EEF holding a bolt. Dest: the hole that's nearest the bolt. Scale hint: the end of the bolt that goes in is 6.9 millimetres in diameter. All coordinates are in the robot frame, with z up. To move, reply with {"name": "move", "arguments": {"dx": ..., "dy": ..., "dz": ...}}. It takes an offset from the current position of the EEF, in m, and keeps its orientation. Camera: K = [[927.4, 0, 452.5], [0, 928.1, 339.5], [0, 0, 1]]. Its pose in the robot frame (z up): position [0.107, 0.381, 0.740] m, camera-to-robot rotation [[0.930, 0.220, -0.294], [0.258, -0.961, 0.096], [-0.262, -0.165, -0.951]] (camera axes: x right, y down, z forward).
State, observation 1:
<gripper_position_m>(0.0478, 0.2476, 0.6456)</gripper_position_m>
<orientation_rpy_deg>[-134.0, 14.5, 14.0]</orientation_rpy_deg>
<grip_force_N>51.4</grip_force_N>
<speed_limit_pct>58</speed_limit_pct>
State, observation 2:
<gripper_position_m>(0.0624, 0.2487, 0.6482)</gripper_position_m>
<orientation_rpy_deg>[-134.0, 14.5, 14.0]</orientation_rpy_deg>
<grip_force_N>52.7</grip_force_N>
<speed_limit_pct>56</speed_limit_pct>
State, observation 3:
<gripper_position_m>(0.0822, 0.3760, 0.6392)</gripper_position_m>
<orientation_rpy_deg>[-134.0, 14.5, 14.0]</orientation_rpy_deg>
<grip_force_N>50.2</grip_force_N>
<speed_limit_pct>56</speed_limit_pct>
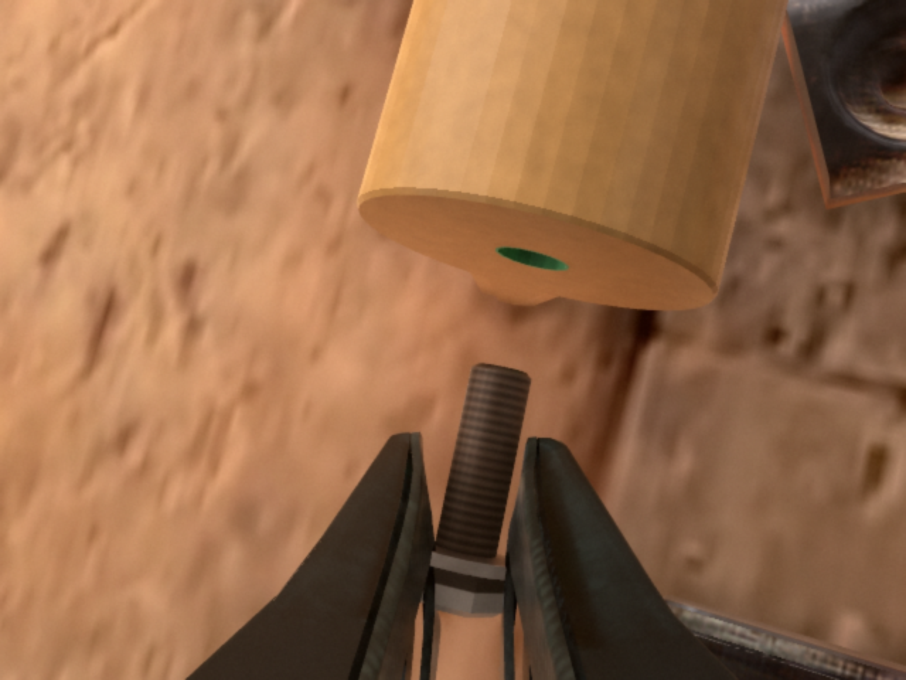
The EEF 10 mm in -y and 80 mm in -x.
{"name": "move", "arguments": {"dx": -0.0800, "dy": -0.0100, "dz": 0.0000}}
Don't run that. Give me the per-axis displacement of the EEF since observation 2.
(0.0198, 0.1273, -0.0090)
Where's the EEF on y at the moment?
0.3760
